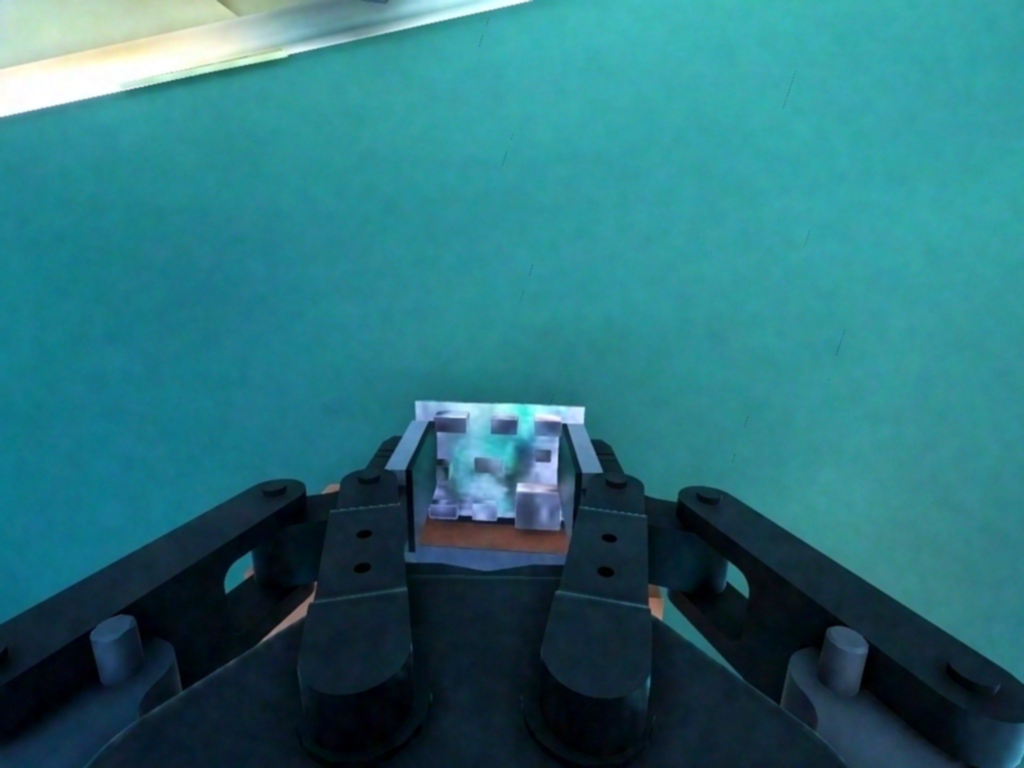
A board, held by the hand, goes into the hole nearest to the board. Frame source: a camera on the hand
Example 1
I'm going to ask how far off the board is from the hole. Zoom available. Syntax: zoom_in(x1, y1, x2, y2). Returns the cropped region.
zoom_in(330, 330, 700, 700)
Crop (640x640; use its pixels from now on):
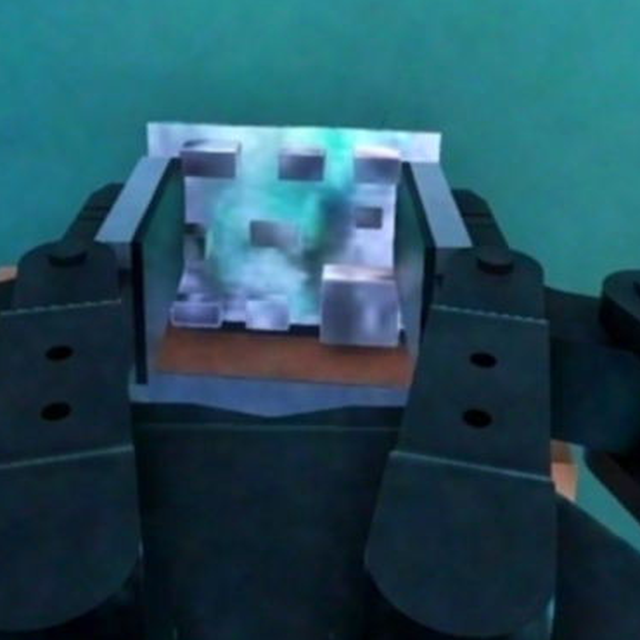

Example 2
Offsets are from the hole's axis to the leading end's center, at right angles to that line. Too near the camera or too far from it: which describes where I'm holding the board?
Too near the camera.

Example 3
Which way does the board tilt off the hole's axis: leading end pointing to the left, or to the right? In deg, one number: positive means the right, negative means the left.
1
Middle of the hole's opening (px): [307, 320]
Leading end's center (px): [288, 332]
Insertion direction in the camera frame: [-0.03, 0.97, 0.24]
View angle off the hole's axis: 62°
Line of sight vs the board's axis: 61°
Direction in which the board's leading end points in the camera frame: [-0.02, 0.97, 0.24]
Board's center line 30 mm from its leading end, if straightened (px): [292, 178]
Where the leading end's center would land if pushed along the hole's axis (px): [288, 341]
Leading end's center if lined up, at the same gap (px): [307, 312]
